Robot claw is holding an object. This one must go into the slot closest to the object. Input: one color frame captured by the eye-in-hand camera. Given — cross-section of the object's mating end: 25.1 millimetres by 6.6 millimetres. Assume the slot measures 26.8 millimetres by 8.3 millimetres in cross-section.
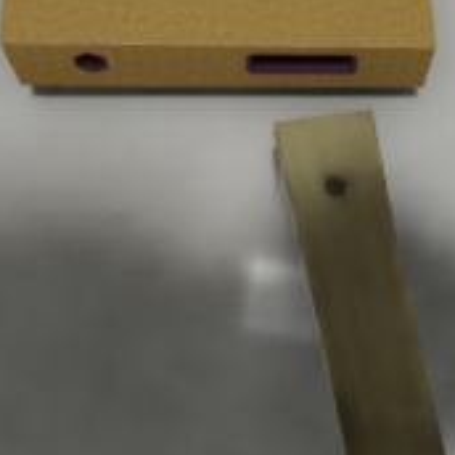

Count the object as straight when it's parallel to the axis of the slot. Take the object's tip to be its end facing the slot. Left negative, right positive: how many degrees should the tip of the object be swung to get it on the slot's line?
8.1°
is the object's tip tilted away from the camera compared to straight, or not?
yes
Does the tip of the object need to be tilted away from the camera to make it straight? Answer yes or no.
no
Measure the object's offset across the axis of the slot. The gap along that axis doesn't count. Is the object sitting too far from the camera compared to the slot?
No
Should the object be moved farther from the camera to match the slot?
Yes
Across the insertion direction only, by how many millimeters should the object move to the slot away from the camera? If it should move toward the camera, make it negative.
+3.7 mm
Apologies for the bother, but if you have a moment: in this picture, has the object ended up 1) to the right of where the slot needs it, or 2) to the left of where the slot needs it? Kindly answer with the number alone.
1
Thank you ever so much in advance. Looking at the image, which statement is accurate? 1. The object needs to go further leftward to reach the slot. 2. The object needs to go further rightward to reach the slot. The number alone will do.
1
